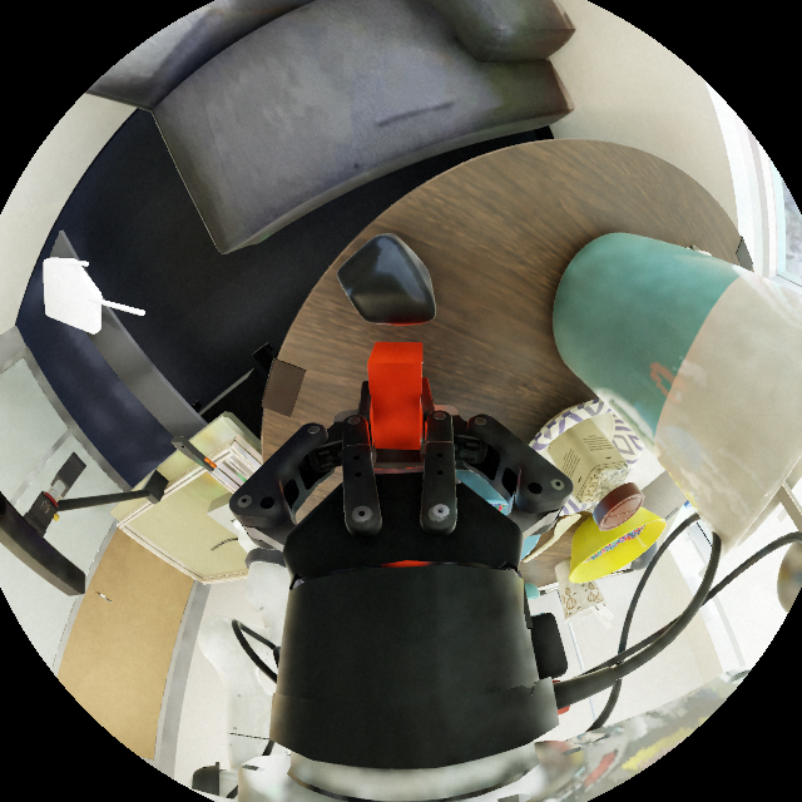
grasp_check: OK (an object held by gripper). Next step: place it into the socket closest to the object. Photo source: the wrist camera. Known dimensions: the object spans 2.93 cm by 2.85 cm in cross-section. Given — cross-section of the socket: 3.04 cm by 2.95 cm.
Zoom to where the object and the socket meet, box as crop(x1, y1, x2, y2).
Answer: crop(310, 320, 480, 490)
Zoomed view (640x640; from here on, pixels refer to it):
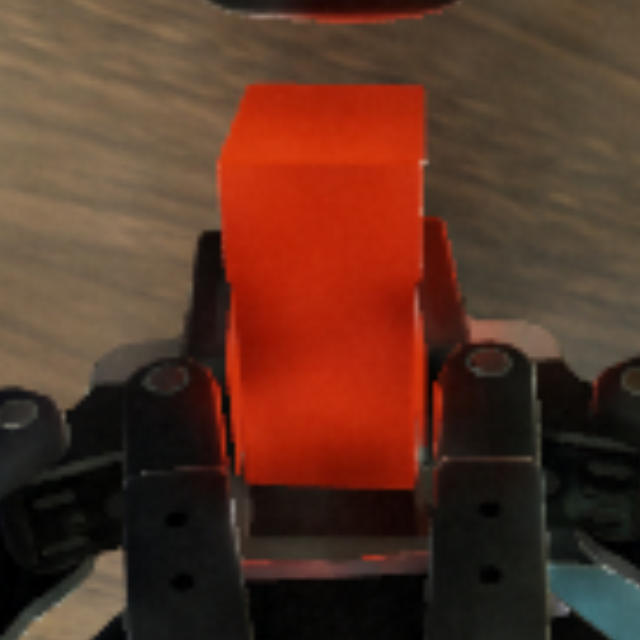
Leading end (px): [335, 433]
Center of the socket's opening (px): [336, 474]
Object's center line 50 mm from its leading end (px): [328, 175]
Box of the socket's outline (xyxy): [247, 417, 431, 538]
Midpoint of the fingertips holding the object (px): [322, 275]
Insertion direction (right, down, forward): [-0.04, 0.83, 0.55]
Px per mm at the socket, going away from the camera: 3.9
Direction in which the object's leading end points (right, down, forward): [0.02, 0.84, 0.55]
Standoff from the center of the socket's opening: 1.8 mm
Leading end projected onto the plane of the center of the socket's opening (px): [335, 441]
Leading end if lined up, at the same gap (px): [336, 466]

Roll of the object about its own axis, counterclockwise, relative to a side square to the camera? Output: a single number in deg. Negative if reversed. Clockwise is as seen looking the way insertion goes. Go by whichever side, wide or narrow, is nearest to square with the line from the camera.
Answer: -5

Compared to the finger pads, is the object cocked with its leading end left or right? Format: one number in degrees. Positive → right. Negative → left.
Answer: 0

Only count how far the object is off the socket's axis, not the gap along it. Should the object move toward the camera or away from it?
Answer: toward

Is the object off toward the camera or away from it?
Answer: away

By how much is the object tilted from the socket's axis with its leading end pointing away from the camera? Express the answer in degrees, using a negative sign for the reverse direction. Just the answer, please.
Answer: 0

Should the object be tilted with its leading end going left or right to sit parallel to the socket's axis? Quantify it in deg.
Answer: Left, 3°

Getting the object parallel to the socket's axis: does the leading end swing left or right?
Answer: Left
